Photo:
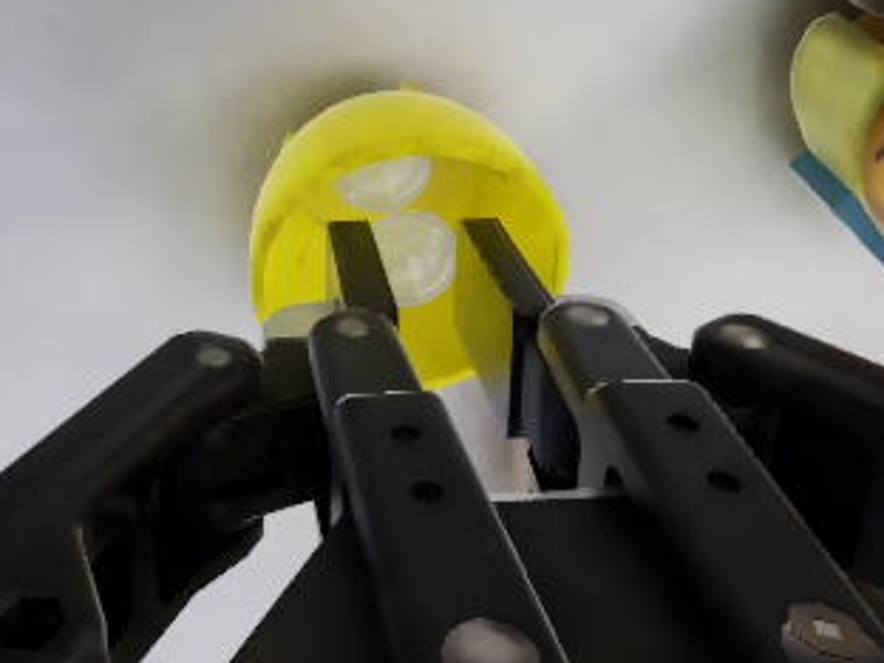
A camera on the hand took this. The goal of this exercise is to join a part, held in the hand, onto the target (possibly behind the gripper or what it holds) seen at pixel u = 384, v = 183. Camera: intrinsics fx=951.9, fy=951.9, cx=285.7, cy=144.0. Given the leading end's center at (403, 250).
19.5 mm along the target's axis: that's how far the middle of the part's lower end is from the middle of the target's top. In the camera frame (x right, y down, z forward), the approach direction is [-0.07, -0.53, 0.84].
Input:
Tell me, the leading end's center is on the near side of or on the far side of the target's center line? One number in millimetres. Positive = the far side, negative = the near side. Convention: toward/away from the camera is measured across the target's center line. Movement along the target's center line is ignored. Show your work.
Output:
Leading end at (403, 250), target at (384, 183)
Gap along the axis ≈ 19.5 mm
Pushed straight on, it lands at (387, 189)
Its miss has a component of 6.7 px to the far side
Scale that way ≈ 4.05 px/mm
Offset = 6.7 / 4.05 = 1.7 mm
So: 1.7

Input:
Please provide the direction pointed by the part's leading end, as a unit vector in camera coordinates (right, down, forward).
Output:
[-0.06, -0.51, 0.86]

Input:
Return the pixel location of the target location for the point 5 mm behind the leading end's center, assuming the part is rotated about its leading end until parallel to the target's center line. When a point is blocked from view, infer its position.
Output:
(408, 267)
